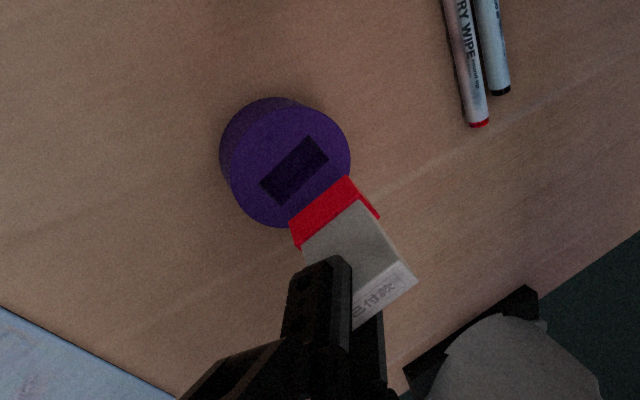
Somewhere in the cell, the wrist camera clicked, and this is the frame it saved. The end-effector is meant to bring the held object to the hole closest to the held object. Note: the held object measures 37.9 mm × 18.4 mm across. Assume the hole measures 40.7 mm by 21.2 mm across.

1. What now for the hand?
Tilt the held object's rear end 10° right and 5° toward the top of the picture, pivoting on its leading end. Shift the held object 3.1 mm left and 7.5 mm toward the top of the picture. Then guide it straight in.
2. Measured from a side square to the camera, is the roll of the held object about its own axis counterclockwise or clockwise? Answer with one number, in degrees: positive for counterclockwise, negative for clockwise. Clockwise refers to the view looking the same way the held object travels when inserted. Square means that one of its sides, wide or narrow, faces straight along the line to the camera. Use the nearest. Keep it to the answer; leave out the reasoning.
+16
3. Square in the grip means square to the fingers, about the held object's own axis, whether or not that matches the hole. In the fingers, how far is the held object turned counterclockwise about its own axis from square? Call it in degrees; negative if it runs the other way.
+1
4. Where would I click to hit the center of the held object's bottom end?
(327, 209)
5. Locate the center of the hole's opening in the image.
(294, 171)
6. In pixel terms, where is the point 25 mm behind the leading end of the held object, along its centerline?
(340, 236)
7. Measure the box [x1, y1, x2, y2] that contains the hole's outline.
[257, 134, 329, 206]
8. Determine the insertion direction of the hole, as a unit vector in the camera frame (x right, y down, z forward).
[-0.39, -0.37, 0.84]
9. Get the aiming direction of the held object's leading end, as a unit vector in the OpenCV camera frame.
[-0.22, -0.47, 0.85]
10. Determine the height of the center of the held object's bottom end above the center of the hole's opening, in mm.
39.9
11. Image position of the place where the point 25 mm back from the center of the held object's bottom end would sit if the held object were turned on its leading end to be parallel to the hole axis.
(349, 231)
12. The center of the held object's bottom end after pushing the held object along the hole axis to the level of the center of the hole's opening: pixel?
(299, 182)
